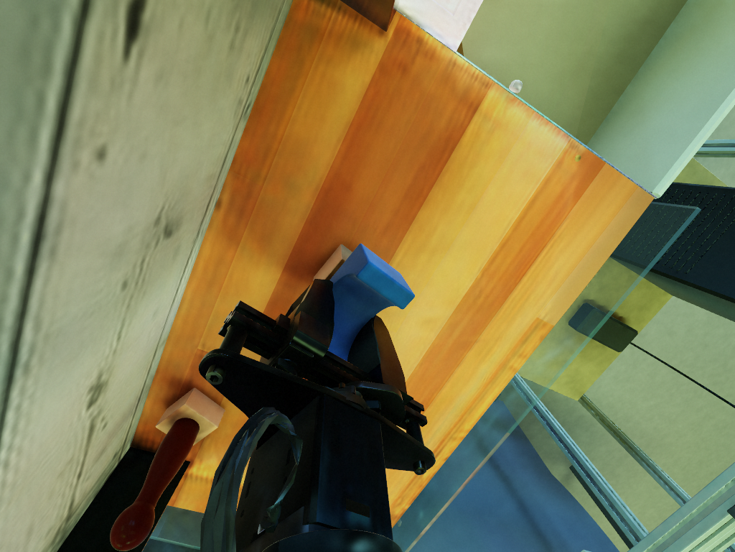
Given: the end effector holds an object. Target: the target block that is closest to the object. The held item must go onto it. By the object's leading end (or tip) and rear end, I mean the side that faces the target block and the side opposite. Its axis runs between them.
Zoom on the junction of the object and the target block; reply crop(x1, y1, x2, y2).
crop(230, 200, 410, 380)
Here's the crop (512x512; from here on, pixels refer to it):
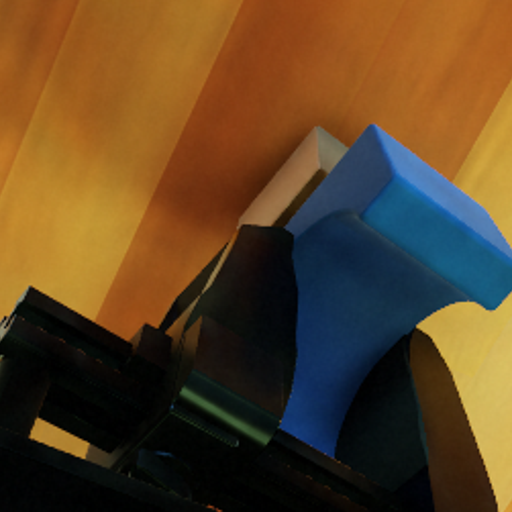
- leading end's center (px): x=331, y=282
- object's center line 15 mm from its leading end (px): x=341, y=319
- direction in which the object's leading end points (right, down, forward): [-0.17, -0.38, 0.91]
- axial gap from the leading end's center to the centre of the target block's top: 4.0 mm
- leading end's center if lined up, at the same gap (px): x=330, y=272
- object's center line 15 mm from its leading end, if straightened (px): x=334, y=318
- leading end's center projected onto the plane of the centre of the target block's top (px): x=331, y=273
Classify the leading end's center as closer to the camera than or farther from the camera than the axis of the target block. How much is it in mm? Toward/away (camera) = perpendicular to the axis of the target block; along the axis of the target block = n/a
2.1 mm farther
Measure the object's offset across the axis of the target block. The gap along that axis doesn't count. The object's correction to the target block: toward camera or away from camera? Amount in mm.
Toward camera, 2.1 mm.
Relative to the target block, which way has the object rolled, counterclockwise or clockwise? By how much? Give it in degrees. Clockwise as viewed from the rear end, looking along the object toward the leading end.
0°
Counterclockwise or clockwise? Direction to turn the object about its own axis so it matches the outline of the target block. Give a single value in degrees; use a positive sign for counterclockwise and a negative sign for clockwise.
0
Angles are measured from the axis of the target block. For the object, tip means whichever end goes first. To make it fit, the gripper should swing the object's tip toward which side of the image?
Right
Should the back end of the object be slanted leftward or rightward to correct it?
It should be slanted leftward.
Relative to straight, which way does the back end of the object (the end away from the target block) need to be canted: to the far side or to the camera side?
Camera side
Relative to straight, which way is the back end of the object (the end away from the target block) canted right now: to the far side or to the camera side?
Far side
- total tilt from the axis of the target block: 5°
